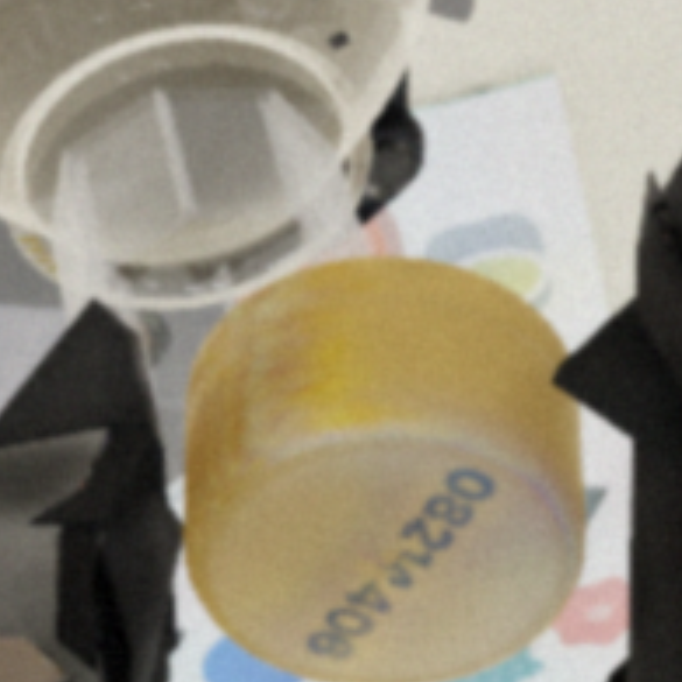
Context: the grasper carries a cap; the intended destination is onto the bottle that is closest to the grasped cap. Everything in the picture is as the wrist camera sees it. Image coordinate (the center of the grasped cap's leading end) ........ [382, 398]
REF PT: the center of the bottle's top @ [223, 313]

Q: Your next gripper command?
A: Swing the cap's rear end 12 degrees right and 7 degrees to the far side, pivoting on its leading end. Move the cap 9.8 mm left. Then slide it straight on.
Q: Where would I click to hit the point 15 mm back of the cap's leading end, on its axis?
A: [385, 546]
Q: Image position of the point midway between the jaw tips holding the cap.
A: [381, 400]
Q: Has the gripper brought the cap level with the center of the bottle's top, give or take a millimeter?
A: no
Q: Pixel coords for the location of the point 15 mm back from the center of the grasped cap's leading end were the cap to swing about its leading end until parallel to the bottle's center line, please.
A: [430, 552]
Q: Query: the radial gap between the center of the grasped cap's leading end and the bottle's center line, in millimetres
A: 9.8 mm
